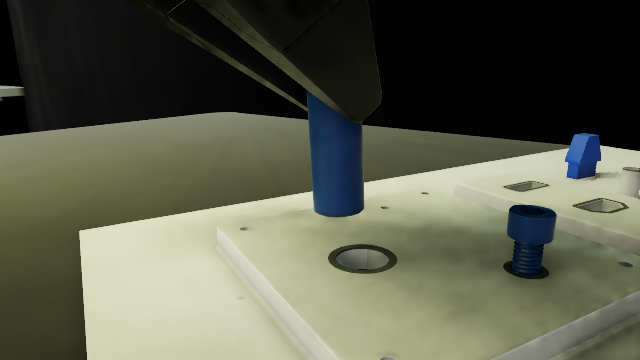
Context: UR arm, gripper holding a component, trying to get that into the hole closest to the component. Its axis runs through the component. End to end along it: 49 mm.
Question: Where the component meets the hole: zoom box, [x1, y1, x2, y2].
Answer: [250, 60, 460, 270]
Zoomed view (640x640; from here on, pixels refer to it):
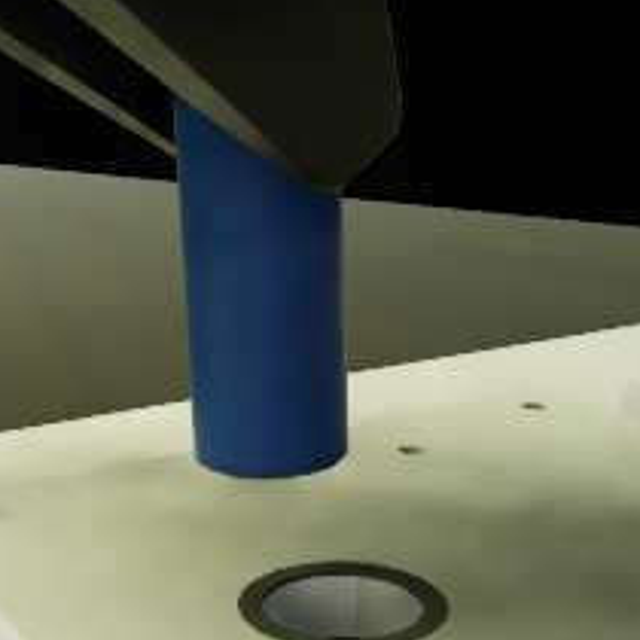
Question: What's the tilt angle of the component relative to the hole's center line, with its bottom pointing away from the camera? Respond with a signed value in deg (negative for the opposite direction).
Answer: 1
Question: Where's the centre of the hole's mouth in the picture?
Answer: (342, 603)
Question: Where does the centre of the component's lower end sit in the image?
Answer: (271, 454)
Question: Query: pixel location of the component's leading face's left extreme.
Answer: (194, 456)
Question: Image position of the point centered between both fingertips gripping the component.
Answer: (284, 158)
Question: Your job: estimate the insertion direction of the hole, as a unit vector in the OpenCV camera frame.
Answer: [0.02, 0.97, 0.26]
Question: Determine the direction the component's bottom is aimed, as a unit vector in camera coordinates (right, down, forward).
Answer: [0.05, 0.96, 0.27]
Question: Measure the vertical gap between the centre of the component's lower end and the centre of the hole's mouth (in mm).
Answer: 16 mm
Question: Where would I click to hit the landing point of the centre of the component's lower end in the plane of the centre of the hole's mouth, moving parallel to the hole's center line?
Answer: (272, 597)
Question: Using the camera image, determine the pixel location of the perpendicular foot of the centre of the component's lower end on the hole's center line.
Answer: (343, 458)
